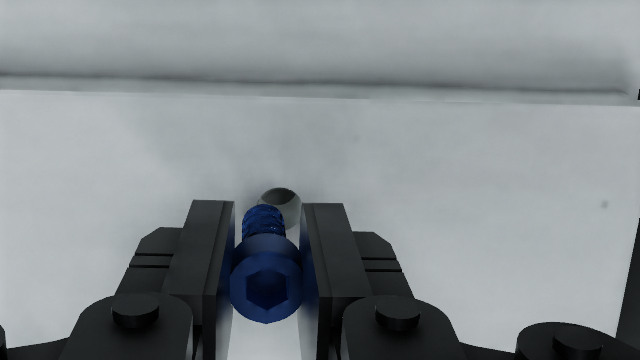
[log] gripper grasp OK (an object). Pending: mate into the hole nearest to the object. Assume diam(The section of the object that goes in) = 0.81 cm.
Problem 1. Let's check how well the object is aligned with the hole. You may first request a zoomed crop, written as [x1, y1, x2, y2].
[180, 160, 340, 320]
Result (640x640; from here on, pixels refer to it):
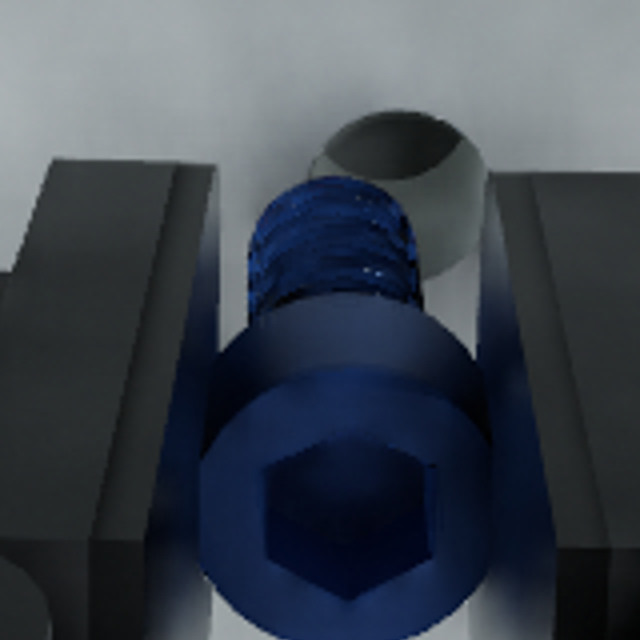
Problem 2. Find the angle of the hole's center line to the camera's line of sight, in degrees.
21°
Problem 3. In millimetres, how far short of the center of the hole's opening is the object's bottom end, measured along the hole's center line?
2.3 mm
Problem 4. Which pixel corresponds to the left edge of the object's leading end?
x=247, y=257
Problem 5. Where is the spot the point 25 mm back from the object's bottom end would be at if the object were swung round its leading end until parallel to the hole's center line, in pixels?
x=342, y=483
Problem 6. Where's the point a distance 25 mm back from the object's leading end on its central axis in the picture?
x=347, y=479
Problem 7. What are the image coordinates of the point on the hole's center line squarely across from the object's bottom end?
x=400, y=215
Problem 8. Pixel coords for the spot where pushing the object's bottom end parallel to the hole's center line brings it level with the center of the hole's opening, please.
x=331, y=232
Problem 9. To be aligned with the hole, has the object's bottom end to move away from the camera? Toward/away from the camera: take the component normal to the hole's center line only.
no
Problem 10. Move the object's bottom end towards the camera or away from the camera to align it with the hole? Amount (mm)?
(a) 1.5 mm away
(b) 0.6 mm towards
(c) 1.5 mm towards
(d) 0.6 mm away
c
